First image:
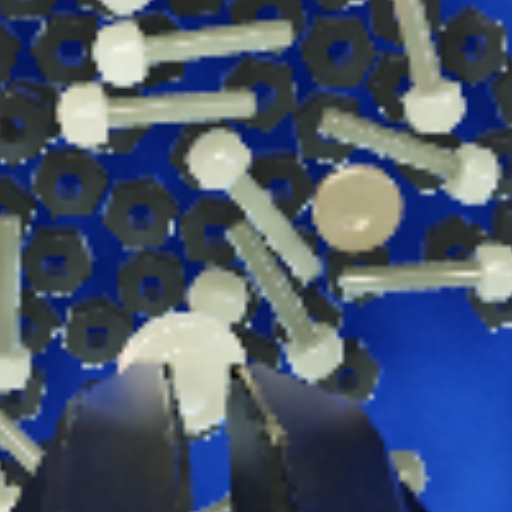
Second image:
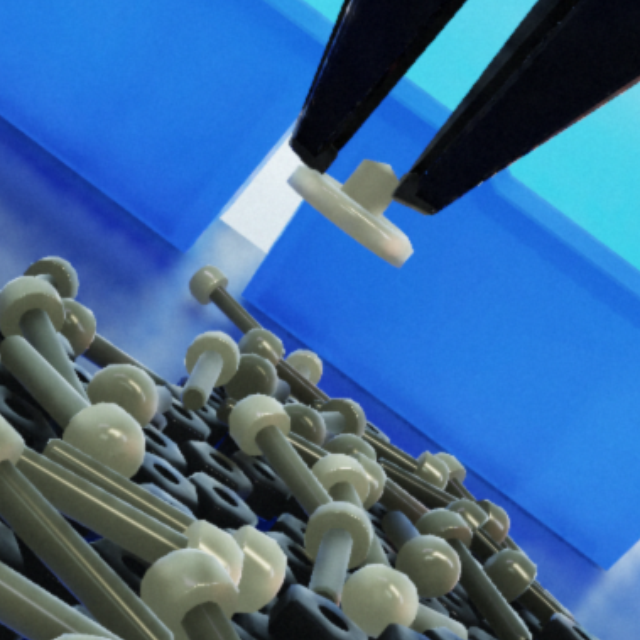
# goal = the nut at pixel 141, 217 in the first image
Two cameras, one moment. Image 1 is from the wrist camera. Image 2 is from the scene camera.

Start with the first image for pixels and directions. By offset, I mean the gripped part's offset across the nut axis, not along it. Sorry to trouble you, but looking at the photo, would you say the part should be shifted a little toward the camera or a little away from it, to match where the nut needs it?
toward
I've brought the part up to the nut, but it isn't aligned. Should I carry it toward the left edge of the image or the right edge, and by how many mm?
The left edge, 2.1 mm
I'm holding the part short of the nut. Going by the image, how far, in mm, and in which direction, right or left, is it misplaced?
2.1 mm, right
